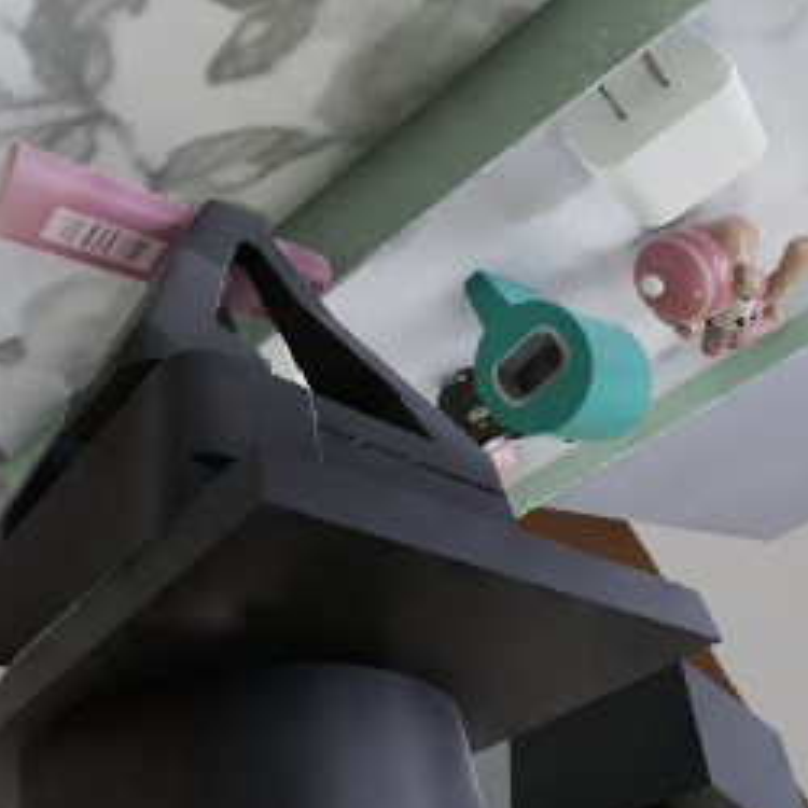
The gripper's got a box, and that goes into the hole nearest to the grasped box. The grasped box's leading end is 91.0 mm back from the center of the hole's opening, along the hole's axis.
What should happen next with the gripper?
Tilt the box's tail end 4.5 degrees toward the bottom of the picture and 4.6 degrees nearer to the camera, pivoting on its leading end. Turn it 2.3 degrees anticlockwise, as seen from its tail end. Shift the box 6.0 mm toward the bottom of the picture and 3.0 mm nearer to the camera. Then slide it straight in.

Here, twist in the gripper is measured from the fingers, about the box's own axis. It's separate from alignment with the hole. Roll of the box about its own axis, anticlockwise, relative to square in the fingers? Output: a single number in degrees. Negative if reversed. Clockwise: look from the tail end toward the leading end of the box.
-0.2
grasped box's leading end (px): (309, 293)
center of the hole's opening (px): (529, 365)
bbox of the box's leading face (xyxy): [285, 260, 334, 326]
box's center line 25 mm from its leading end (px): (225, 264)
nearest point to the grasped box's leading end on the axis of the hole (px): (311, 319)
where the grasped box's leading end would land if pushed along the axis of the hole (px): (524, 344)
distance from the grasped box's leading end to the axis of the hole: 6.7 mm
